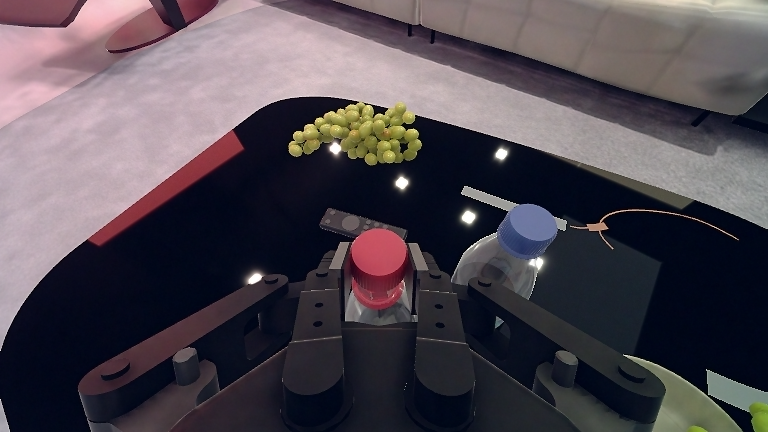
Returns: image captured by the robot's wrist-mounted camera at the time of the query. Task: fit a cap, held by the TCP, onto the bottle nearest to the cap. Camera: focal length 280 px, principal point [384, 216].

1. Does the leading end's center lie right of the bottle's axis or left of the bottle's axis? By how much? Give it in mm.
right, 1.9 mm

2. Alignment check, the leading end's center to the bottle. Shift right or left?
left

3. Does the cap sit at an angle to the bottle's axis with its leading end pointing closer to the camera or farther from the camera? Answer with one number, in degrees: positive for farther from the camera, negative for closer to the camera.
-3

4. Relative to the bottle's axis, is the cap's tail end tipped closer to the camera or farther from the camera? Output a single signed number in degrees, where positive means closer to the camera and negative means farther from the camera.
-3

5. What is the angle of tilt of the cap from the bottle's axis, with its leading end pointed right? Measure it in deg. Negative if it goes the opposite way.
-5

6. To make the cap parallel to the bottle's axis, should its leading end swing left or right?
right
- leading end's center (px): [378, 265]
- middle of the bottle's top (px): [376, 272]
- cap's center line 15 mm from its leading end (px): [378, 251]
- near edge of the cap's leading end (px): [383, 292]
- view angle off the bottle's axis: 23 degrees
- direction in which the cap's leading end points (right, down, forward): [-0.02, 0.61, 0.79]
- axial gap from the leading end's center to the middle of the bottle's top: 6.6 mm
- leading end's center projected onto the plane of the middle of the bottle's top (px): [379, 270]
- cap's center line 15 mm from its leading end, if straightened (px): [376, 253]
